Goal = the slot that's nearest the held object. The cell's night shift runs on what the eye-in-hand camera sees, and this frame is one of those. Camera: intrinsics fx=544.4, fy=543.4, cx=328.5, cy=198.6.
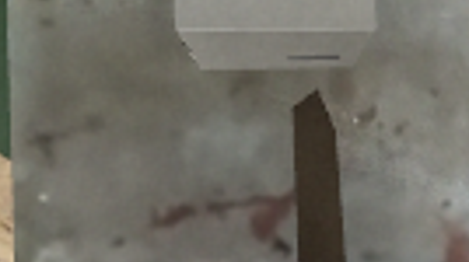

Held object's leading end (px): (313, 89)
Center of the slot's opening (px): (314, 57)
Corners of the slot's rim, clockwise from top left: (287, 55), (341, 55), (339, 59), (287, 60)
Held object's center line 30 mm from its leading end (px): (320, 217)
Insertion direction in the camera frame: [-0.04, -1.00, -0.01]
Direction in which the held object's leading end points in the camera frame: [-0.06, -1.00, -0.02]
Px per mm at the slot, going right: 4.2

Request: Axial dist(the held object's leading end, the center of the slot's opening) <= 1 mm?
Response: No
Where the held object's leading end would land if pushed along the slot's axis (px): (311, 53)

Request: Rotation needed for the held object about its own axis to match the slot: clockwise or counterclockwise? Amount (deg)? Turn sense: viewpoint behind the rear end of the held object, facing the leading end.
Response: Can't tell exactly from this view: probably between 9.0° counterclockwise and 47.0° counterclockwise. I'd look again from closer, or from another side.

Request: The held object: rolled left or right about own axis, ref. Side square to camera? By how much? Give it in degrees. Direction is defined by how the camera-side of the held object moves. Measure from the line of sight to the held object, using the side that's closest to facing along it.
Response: Can't tell exactly from this view: somewhere between 12.0° right and 50.0° right. I'd look again from closer, or from another side.

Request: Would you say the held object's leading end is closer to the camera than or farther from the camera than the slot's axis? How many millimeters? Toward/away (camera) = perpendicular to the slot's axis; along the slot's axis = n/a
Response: Can't tell exactly from this view: probably between 9.0 mm closer and 5.0 mm farther. I'd look again from closer, or from another side.
